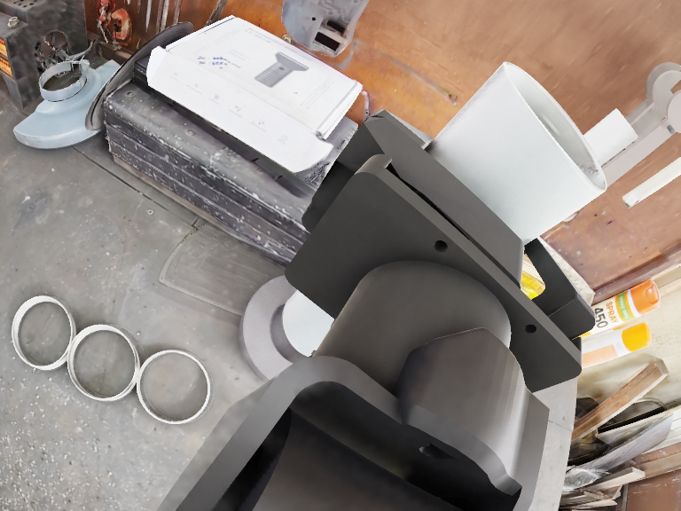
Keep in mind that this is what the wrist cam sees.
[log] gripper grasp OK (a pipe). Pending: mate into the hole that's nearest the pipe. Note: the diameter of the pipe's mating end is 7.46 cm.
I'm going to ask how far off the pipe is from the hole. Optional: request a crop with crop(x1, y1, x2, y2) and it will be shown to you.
crop(260, 220, 400, 360)
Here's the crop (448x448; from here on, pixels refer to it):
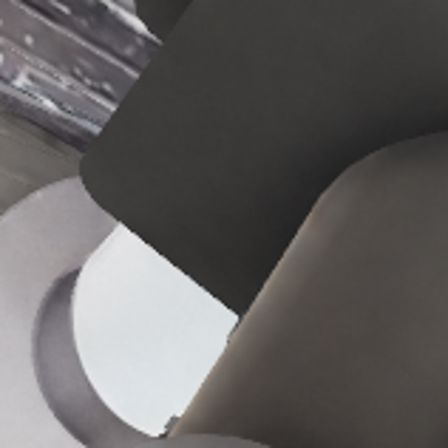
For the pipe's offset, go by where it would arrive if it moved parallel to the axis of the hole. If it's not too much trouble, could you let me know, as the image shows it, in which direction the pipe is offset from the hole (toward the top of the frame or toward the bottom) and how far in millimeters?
Toward the top of the frame, 7 mm
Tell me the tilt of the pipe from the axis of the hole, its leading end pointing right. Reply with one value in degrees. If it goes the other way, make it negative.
-1
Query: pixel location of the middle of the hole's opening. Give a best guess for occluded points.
[141, 353]
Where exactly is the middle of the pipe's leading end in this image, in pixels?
[175, 331]
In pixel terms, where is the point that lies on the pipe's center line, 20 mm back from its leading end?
[198, 313]
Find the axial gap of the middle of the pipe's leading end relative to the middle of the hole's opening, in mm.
6 mm
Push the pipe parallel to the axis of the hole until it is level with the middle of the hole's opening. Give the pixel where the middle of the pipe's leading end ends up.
[168, 335]
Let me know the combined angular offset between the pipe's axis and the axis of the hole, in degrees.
2°
